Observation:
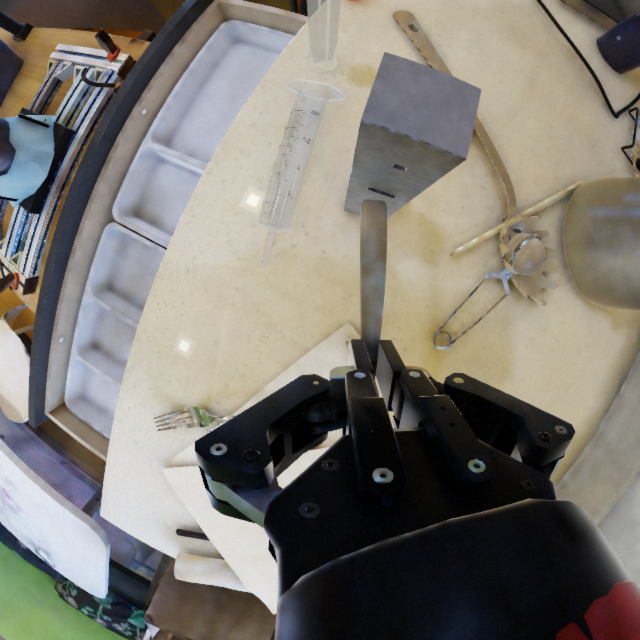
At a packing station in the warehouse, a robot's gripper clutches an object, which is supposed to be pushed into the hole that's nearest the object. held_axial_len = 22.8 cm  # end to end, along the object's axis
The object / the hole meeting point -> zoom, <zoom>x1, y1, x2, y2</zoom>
<zoom>270, 150, 410, 290</zoom>
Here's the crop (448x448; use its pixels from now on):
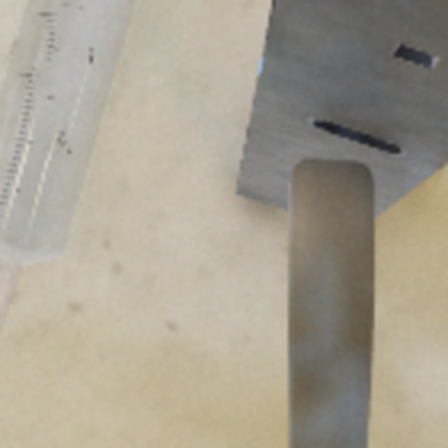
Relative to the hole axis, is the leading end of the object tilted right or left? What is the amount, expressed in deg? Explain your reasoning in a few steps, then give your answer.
Leading end at (332, 160)
30 mm back along its center line: (330, 330)
If it were straight, that would be at (280, 323)
The difference has a component of 49.5 px right
At about 5.92 px/mm, that's 49.5 / 5.92 = 8.4 mm
Its rear end leans asin(8.4 / 30) = 16° that way, so its leading end points left
Answer: 16 deg left
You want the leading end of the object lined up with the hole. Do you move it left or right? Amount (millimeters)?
3.0 mm right
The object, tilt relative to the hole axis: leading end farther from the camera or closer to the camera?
Farther
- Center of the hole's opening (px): (357, 137)
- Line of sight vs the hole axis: 76 deg
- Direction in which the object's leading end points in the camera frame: [0.03, -1.00, -0.09]
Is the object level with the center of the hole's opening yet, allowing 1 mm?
No
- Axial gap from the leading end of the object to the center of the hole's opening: 7.4 mm
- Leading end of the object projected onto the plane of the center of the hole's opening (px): (344, 121)
